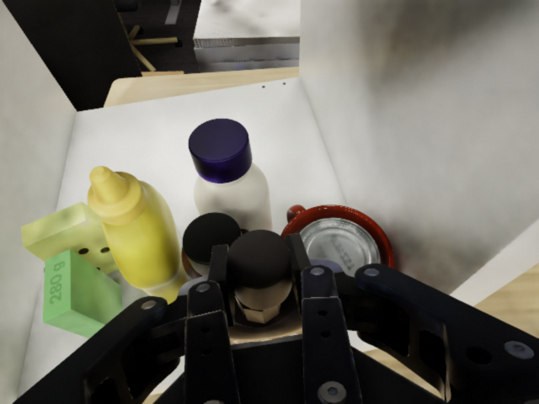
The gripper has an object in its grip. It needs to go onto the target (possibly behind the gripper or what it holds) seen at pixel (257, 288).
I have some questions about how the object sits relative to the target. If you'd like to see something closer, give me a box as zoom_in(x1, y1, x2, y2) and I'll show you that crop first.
zoom_in(220, 250, 330, 360)
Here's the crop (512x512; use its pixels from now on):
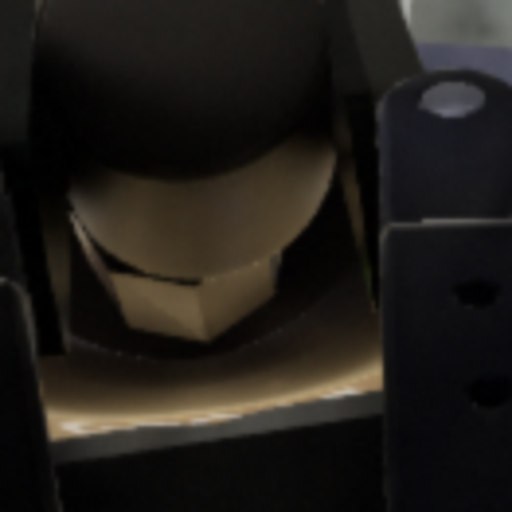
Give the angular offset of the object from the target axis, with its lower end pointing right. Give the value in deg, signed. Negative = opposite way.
-1
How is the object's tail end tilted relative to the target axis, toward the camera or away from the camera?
Away
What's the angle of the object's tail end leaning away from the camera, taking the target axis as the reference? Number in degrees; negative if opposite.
4
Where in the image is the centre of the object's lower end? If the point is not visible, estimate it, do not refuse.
(198, 143)
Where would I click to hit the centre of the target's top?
(174, 176)
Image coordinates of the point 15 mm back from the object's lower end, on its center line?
(189, 80)
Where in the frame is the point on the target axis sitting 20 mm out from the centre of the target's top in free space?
(158, 108)
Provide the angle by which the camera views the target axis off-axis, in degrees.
20
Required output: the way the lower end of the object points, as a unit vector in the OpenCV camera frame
[0.05, 0.61, 0.79]
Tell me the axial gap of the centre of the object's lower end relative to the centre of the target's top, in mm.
9.0
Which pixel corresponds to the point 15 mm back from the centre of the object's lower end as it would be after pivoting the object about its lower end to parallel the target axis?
(188, 89)
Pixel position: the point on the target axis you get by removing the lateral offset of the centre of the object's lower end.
(168, 147)
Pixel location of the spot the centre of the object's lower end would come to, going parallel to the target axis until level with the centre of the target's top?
(204, 172)
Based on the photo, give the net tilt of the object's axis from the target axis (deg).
4
